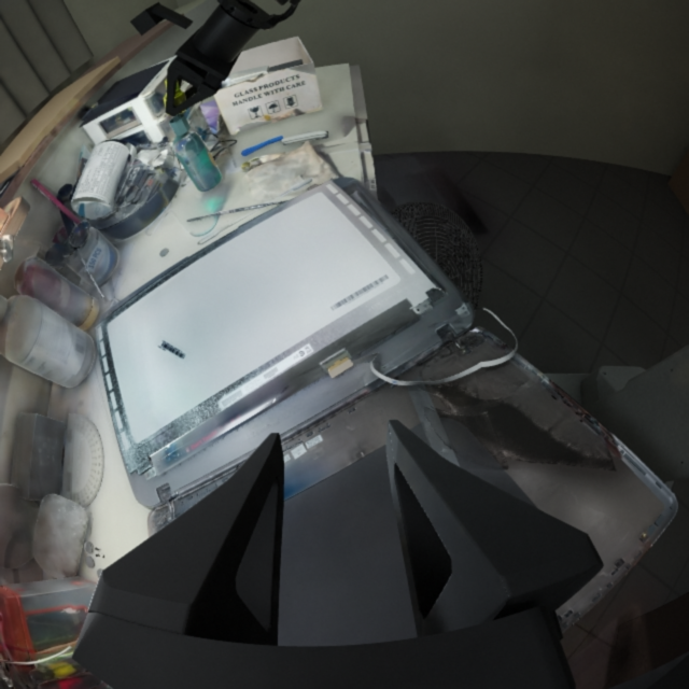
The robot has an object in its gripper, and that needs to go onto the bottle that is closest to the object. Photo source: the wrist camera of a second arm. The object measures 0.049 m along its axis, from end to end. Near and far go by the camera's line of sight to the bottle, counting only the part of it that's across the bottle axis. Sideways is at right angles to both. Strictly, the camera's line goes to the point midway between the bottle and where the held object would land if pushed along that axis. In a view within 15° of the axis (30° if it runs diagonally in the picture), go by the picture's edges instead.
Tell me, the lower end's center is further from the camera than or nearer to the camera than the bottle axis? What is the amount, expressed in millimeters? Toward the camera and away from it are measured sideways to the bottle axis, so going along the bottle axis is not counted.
Can't tell exactly from this view: probably between 2.0 mm nearer and 17.0 mm further. I'd look again from closer, or from another side.

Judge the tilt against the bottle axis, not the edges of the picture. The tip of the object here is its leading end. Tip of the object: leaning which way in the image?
Left

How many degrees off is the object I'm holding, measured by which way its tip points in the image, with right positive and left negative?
-13°
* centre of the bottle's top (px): (176, 118)
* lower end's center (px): (177, 110)
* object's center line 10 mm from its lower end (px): (175, 104)
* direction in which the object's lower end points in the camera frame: [-0.14, 0.38, 0.91]
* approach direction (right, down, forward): [0.12, 0.38, 0.92]
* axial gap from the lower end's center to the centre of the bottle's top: 10.2 mm
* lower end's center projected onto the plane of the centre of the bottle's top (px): (180, 116)
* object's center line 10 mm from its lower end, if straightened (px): (174, 104)
